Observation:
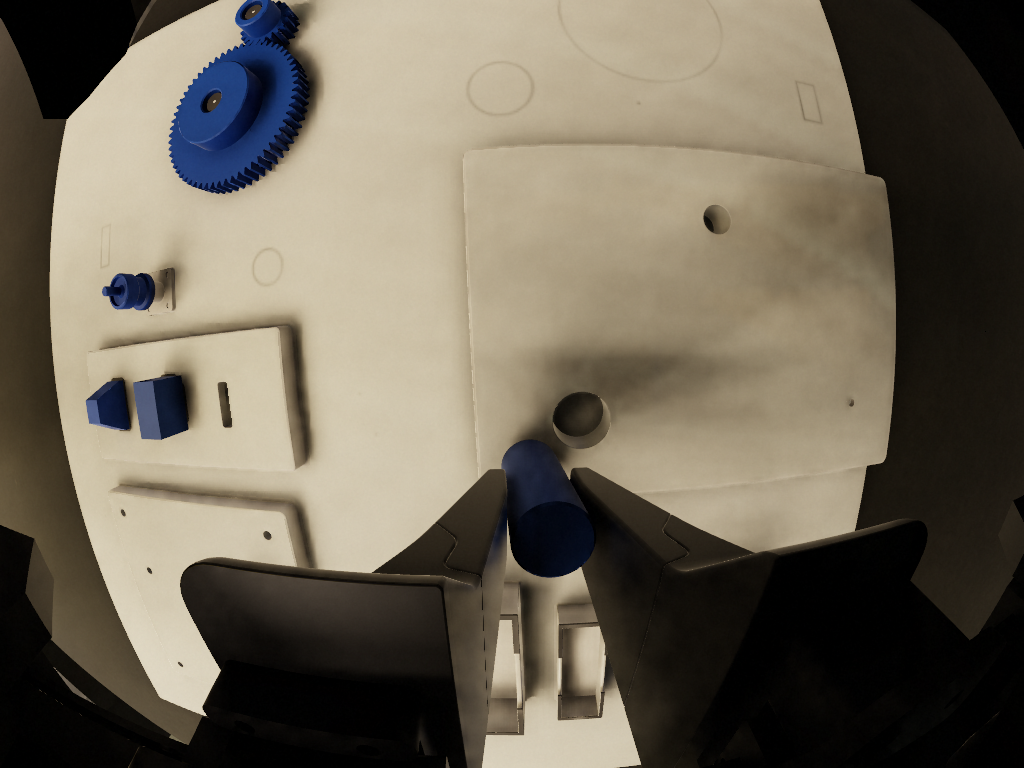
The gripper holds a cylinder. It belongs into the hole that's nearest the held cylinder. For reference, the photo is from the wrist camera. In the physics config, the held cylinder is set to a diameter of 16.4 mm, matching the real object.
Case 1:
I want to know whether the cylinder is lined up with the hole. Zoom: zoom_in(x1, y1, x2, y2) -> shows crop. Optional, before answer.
zoom_in(390, 340, 650, 600)
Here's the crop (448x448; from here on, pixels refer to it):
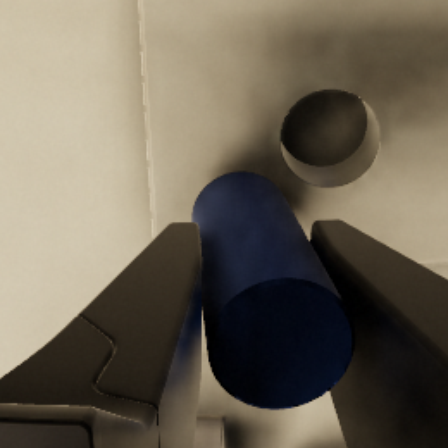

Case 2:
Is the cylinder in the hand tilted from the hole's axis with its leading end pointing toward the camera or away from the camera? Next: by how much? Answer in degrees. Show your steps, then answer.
If it were straight, the cylinder would be seen about 19° from end-on
It's seen about 18° from end-on
Its rear end leans 19 - 18 = 1° toward the camera, so its leading end points away from the camera
Answer: Away, 1°

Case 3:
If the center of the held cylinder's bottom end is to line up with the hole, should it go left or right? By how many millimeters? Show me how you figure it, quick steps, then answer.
Leading end at (240, 217), hole at (330, 139)
Gap along the axis ≈ 2.3 mm
Pushed straight in, it lands at (240, 213)
Its miss has a component of 102.7 px left
Scale that way ≈ 5.91 px/mm
Offset = 102.7 / 5.91 = 17.4 mm
Answer: Right, 17.4 mm

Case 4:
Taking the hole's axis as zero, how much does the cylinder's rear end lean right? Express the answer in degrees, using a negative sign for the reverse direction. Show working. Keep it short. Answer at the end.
Leading end at (240, 217)
30 mm back along its center line: (261, 284)
If it were straight, that would be at (239, 289)
The difference has a component of 23.5 px right
At about 7.59 px/mm, that's 23.5 / 7.59 = 3.1 mm
Its rear end leans asin(3.1 / 30) = 6° that way, so its leading end points left
Answer: 6

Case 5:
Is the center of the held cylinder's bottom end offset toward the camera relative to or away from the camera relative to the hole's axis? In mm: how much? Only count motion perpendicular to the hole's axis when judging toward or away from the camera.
Away, 9.9 mm

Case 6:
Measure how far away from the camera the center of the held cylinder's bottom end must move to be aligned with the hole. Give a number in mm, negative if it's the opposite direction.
-9.9

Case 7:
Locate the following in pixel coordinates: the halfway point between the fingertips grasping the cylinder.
(244, 256)

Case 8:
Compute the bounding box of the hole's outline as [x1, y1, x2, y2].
[280, 89, 379, 186]

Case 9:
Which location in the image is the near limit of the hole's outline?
(321, 90)

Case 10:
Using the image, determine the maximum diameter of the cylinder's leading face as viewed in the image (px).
98 px

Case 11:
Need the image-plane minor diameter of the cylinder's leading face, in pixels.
92 px

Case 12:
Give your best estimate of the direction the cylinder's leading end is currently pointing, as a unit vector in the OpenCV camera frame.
[-0.06, -0.12, 0.99]
